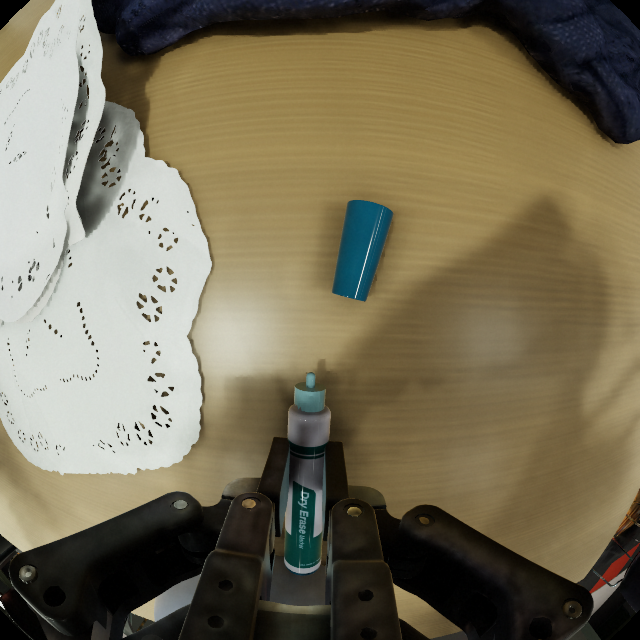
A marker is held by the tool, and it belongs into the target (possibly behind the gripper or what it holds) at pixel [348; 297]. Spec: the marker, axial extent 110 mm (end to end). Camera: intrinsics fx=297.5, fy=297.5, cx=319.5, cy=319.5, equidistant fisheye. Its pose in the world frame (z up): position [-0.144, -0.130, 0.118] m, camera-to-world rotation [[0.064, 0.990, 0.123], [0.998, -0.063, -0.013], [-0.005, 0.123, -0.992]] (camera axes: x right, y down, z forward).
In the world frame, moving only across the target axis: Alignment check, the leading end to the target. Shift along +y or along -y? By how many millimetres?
+y, 6.4 mm

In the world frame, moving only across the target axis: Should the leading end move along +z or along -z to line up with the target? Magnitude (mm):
Unclear from this view: probably between 13.0 mm -z and 2.0 mm +z. I'd look again from closer, or from another side.

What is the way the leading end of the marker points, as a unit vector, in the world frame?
[-0.99, 0.12, -0.02]

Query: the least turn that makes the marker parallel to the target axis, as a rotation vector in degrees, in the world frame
[0, 1, -11]

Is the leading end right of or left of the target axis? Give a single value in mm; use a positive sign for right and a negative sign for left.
-6.5

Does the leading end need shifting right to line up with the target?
Yes

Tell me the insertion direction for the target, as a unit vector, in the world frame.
[-0.95, 0.30, -0.01]

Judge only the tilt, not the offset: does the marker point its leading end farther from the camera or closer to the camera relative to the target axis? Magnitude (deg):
0°

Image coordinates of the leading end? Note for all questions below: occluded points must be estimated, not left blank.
[311, 372]

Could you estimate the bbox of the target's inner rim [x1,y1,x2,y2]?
[333, 293, 364, 301]

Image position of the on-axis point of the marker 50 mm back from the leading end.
[305, 481]

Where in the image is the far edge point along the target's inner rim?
[348, 297]

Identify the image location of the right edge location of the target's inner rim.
[364, 301]

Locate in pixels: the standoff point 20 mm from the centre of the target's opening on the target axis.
[335, 349]

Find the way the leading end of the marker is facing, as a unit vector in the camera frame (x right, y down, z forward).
[0.06, -0.99, -0.10]

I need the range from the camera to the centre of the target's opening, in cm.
10.9 cm

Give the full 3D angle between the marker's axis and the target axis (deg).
11°
